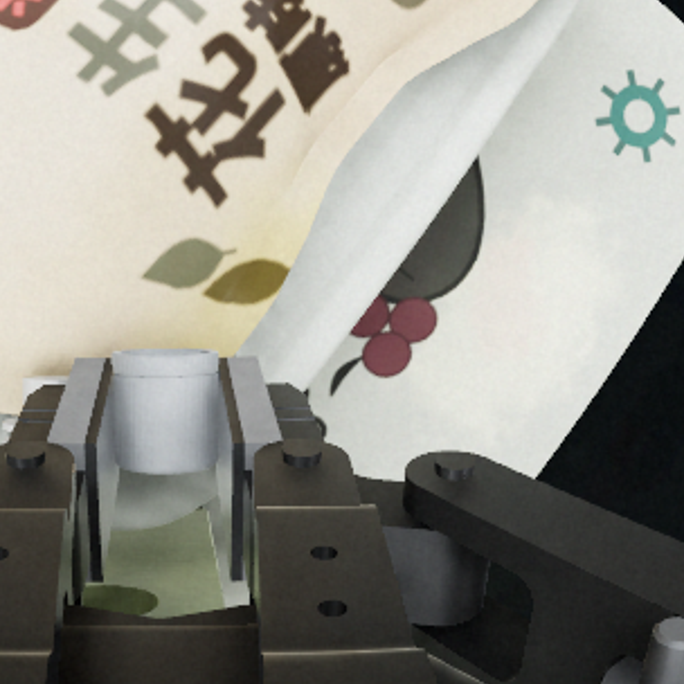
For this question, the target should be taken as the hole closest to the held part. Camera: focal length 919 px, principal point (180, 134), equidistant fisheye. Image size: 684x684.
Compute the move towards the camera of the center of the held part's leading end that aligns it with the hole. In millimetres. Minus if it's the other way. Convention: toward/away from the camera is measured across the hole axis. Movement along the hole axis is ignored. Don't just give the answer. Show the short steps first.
Leading end at (166, 465), hole at (103, 601)
Gap along the axis ≈ 22.7 mm
Pushed straight in, it lands at (168, 594)
Its miss has a component of 6.1 px further from the camera
Scale that way ≈ 1.88 px/mm
Offset = 6.1 / 1.88 = 3.2 mm
Final answer: 3.2
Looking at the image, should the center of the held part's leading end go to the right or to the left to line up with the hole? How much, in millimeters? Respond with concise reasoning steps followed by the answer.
Leading end at (166, 465), hole at (103, 601)
Gap along the axis ≈ 22.7 mm
Pushed straight in, it lands at (168, 594)
Its miss has a component of 65.2 px to the right
Scale that way ≈ 6.1 px/mm
Offset = 65.2 / 6.1 = 10.7 mm
Final answer: 10.7 mm left
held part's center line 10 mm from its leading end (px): (165, 406)
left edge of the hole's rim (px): (47, 601)
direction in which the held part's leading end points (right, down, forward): [0.01, 0.99, -0.16]
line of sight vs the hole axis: 71°
